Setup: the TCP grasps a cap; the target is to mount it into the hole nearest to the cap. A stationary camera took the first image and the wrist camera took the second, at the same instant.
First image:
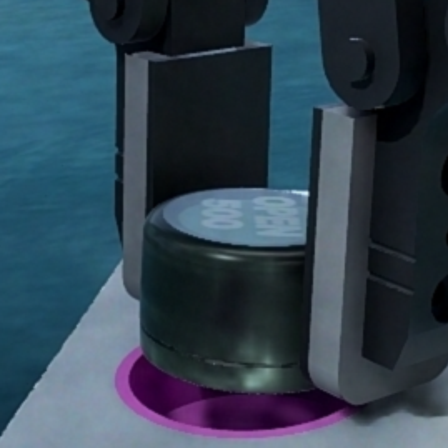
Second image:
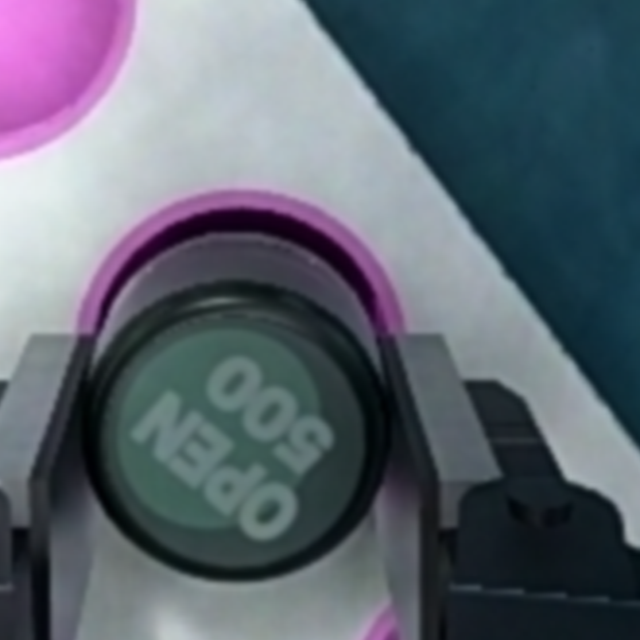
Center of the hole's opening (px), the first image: (247, 373)
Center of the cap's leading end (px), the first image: (248, 348)
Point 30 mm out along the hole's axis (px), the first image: (233, 165)
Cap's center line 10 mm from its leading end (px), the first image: (250, 279)
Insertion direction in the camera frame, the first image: [0.10, 0.97, 0.23]
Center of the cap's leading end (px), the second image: (237, 367)
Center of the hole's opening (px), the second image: (240, 356)
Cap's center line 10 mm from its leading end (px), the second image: (236, 404)
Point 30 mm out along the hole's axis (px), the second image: (249, 446)
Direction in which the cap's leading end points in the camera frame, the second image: [0.02, -0.09, 1.00]
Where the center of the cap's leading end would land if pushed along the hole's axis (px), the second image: (236, 358)
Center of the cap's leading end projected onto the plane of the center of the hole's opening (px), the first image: (250, 373)
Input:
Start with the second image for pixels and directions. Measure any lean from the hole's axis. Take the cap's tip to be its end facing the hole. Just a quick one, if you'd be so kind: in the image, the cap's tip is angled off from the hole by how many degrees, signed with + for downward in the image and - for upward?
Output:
-5°
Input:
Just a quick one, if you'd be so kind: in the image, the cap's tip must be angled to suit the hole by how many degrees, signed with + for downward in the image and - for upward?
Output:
+5°
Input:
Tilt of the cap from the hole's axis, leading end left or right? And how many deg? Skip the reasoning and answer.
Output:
2° right
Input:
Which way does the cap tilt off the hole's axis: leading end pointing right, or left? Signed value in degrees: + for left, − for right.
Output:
-2
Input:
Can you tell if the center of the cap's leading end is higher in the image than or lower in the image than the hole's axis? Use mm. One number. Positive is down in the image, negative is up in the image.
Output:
0.2
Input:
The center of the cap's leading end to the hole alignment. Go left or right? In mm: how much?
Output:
0.4 mm right
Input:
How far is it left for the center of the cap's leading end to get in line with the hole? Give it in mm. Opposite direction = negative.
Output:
-0.4
